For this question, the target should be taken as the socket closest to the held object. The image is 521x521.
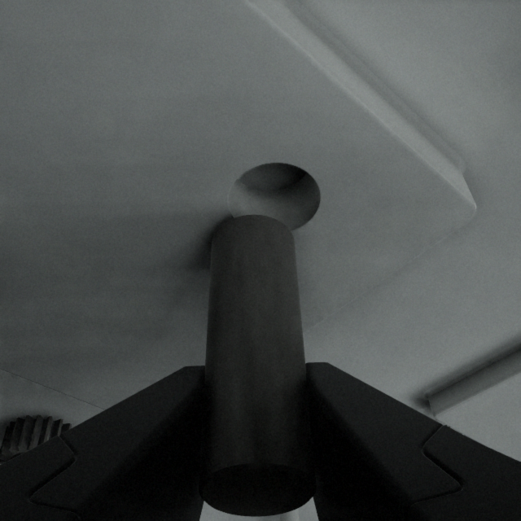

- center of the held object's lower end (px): [253, 244]
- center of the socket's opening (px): [274, 201]
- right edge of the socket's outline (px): [320, 198]
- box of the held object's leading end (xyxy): [211, 212, 294, 272]
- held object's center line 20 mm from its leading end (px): [254, 325]
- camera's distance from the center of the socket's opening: 11.2 cm
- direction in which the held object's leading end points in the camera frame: [-0.02, -0.71, 0.71]
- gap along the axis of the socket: 2 mm
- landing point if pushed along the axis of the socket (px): [252, 238]
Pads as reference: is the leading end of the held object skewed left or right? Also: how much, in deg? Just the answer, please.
0°
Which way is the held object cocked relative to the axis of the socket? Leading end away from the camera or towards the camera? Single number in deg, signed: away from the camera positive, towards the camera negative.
0
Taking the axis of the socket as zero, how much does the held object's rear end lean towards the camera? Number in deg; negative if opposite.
0
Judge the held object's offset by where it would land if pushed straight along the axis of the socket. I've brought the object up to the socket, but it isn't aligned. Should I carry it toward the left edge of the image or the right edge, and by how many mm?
The right edge, 5 mm
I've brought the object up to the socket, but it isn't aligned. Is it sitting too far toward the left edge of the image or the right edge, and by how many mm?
The left edge, 5 mm
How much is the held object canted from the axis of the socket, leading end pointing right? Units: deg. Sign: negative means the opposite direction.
1
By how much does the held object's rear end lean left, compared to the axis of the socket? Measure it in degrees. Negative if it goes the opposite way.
1
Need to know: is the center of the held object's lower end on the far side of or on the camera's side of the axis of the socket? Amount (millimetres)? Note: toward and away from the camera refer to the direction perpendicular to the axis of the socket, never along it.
9 mm to the far side
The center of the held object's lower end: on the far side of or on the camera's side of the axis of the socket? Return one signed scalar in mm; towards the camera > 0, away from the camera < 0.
-9
